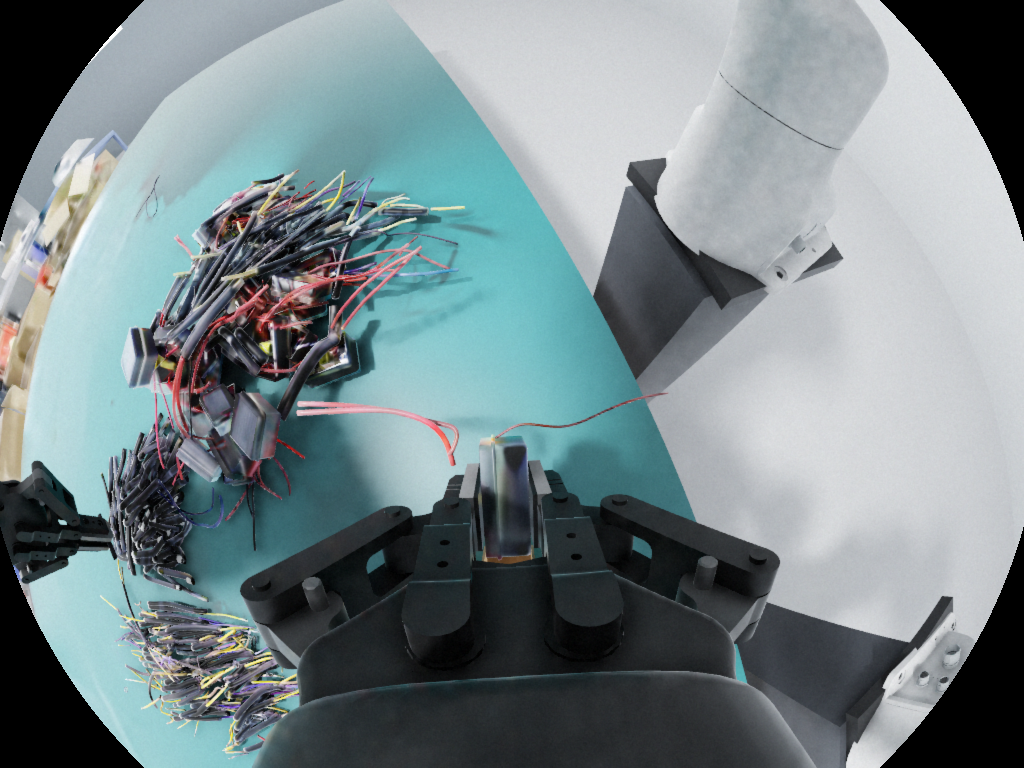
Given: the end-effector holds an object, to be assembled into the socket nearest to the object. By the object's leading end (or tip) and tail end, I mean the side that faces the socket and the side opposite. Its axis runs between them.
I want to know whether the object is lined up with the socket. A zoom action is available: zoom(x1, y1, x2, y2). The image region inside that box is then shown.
zoom(310, 310, 650, 650)
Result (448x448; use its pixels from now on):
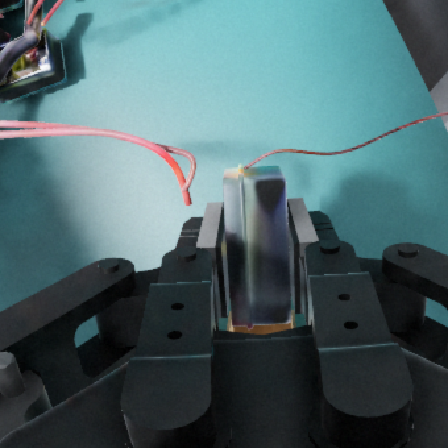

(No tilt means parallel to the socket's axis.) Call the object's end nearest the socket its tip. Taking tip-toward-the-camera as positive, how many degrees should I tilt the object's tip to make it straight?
-2 degrees

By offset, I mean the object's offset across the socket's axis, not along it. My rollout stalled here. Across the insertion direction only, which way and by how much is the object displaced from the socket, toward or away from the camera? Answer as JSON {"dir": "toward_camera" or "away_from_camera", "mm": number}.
{"dir": "toward_camera", "mm": 5}

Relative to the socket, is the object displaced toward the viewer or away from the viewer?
Toward the viewer

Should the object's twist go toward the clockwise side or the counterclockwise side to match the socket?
clockwise
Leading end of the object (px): (260, 313)
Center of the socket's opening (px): (261, 331)
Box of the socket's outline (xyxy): [225, 309, 295, 355]
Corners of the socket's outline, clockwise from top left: (232, 311), (291, 309), (295, 353), (225, 355)
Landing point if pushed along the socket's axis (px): (261, 339)
